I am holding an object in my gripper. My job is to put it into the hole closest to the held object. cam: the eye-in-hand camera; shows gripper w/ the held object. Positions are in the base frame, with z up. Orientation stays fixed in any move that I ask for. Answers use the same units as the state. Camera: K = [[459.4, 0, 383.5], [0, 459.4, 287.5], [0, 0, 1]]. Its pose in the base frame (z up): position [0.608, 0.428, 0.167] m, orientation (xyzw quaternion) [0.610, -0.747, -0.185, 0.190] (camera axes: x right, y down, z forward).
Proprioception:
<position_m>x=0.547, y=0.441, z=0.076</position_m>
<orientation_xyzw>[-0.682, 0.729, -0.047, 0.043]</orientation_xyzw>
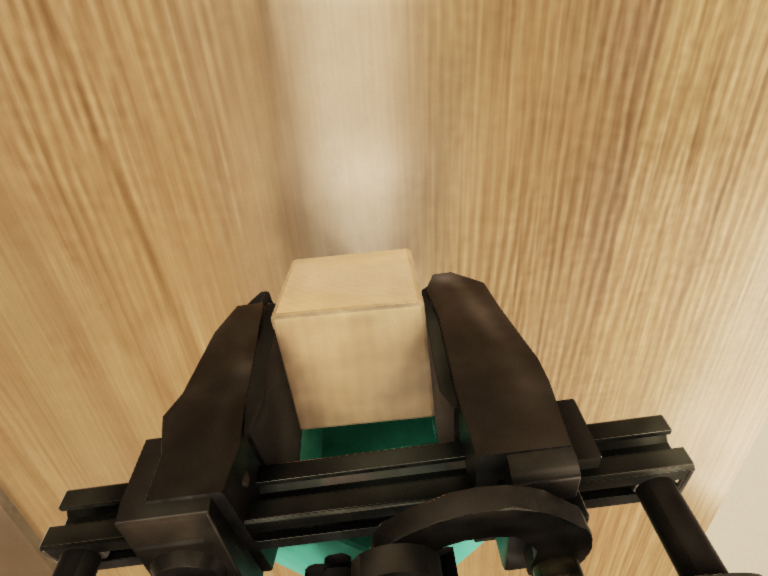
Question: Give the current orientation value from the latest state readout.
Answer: [-0.682, 0.729, -0.047, 0.043]
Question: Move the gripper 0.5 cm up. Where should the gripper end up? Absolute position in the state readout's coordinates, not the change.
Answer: x=0.547, y=0.441, z=0.081
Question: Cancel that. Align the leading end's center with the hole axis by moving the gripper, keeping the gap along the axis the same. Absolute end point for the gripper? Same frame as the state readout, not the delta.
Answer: x=0.547, y=0.443, z=0.078
